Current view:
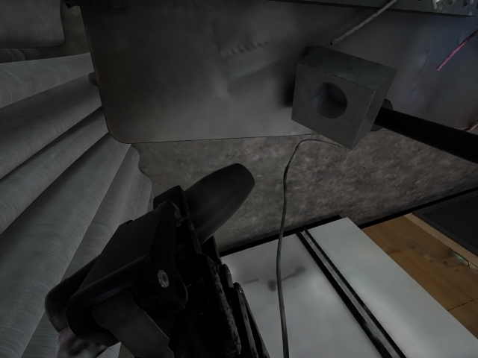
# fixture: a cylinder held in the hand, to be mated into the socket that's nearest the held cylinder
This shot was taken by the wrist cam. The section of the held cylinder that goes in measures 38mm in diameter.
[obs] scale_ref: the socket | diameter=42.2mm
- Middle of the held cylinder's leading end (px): (245, 174)
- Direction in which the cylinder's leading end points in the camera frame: [0.71, -0.59, 0.39]
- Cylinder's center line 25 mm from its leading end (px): (222, 192)
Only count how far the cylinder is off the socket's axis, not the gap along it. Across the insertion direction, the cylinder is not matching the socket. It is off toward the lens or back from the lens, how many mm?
Toward the lens, 8 mm.
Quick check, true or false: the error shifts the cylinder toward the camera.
True
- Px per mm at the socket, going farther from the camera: 0.8
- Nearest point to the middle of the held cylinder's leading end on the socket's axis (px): (240, 175)
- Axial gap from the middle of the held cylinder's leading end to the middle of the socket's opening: 135 mm
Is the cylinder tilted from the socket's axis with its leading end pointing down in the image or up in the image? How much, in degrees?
1 deg down
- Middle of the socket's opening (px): (328, 101)
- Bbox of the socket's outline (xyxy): [311, 82, 347, 118]
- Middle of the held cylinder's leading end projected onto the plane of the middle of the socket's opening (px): (334, 98)
